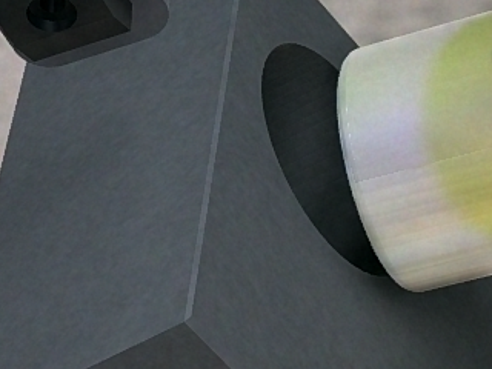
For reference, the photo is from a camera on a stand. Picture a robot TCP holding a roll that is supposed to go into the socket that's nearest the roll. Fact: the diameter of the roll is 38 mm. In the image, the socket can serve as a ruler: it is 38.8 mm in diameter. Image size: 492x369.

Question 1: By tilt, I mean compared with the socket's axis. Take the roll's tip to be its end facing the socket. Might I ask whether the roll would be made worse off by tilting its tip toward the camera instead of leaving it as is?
Yes

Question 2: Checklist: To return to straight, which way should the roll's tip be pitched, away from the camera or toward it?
The tip should be pitched 8° away from the camera.

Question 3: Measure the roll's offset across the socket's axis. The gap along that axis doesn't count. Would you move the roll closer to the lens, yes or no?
Yes

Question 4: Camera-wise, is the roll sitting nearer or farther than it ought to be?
farther

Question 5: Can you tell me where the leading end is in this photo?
(378, 173)

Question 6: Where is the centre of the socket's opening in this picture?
(338, 158)

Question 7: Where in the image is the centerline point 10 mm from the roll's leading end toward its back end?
(441, 156)

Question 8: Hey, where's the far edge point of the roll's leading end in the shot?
(406, 154)

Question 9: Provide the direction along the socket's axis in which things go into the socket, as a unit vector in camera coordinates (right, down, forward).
[-0.75, 0.39, 0.53]

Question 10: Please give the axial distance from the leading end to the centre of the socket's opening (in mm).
4.3

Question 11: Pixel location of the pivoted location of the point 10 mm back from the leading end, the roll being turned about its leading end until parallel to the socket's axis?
(434, 145)

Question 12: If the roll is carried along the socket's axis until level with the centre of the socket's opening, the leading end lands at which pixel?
(355, 184)

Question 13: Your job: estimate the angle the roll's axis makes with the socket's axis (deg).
14
